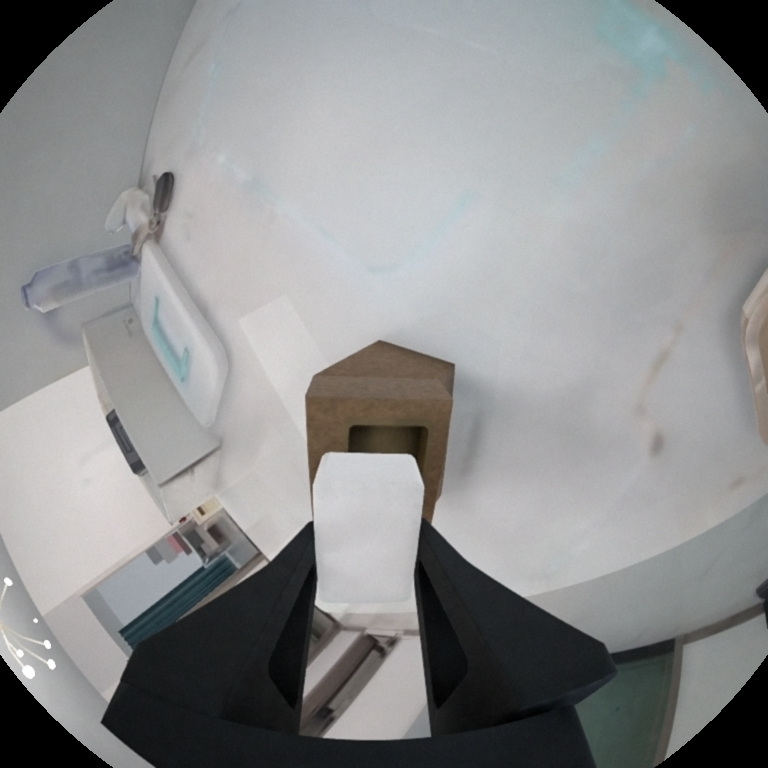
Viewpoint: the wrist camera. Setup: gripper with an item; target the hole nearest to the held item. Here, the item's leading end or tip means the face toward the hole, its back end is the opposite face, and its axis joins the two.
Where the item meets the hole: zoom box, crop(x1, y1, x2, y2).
crop(210, 350, 460, 600)
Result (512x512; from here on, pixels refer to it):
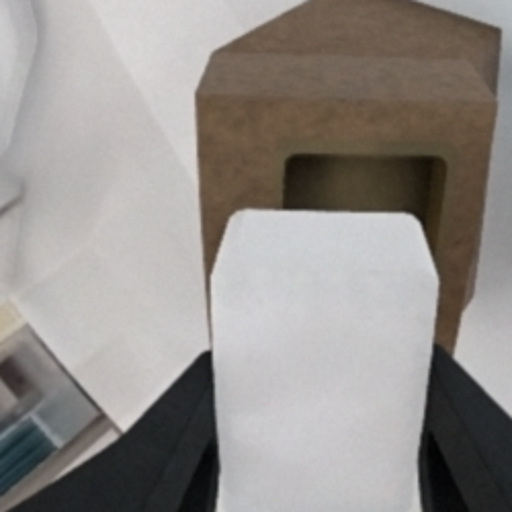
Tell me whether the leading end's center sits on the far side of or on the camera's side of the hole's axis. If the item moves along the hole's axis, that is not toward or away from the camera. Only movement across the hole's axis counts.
Camera's side
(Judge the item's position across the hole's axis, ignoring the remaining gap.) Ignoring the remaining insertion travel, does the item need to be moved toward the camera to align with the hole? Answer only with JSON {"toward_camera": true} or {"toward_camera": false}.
{"toward_camera": false}
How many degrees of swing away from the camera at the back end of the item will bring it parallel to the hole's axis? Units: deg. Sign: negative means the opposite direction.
9
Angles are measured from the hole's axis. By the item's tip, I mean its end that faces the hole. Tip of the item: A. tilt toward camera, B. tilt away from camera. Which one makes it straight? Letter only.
A
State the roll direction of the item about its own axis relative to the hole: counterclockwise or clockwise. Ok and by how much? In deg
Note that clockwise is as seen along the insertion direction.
1° counterclockwise
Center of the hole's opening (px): (356,262)
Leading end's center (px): (318,339)
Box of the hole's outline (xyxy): [277, 152, 449, 348]
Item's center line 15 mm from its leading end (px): (318,388)
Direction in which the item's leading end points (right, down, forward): [-0.05, -0.18, 0.98]
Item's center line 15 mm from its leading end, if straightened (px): (320,398)
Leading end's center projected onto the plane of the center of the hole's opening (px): (314,244)
